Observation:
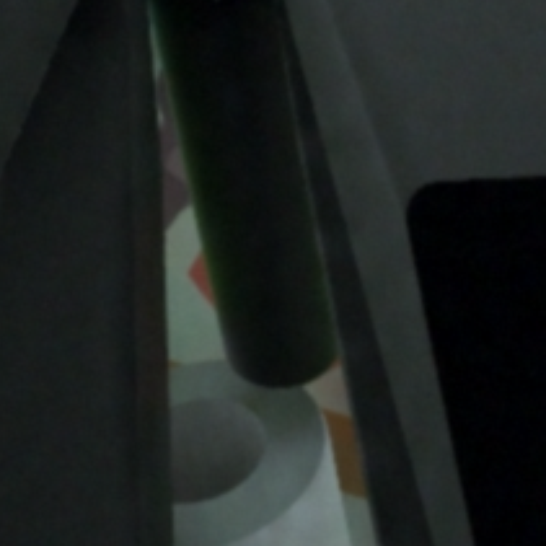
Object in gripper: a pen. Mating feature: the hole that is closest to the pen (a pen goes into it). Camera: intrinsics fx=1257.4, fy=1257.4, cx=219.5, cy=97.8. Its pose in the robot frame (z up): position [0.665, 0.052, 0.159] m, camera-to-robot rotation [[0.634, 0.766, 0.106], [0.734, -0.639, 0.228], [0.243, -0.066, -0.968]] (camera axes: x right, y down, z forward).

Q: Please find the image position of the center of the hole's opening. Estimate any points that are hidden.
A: x=195, y=448
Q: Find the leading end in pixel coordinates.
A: x=284, y=349
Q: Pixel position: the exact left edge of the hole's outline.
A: x=125, y=465
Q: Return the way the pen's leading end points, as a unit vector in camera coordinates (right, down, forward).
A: [0.16, 0.81, 0.56]
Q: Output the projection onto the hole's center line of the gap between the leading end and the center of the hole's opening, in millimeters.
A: 5 mm
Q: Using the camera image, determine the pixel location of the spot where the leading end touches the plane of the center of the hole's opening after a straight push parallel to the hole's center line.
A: x=294, y=397
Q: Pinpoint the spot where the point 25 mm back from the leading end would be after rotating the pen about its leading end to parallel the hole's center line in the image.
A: x=226, y=73
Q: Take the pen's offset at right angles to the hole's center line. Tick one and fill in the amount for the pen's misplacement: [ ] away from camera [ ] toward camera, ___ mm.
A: Away from camera, 3 mm
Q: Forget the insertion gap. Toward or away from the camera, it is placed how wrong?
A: Too far away from the camera
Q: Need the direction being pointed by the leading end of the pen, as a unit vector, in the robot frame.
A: [0.78, -0.28, -0.56]
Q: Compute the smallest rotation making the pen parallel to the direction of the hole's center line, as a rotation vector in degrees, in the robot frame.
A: [-2, -5, -1]
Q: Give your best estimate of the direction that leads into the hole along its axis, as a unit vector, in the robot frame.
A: [0.83, -0.31, -0.47]
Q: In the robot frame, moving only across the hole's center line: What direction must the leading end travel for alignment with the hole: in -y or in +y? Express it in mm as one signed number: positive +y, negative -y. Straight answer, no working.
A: -9
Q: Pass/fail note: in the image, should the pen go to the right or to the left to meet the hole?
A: To the left
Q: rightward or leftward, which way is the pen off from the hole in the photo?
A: rightward
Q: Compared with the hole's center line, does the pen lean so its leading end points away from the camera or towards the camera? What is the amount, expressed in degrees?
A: Away, 6°
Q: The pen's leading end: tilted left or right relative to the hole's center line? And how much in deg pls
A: Left, 1°
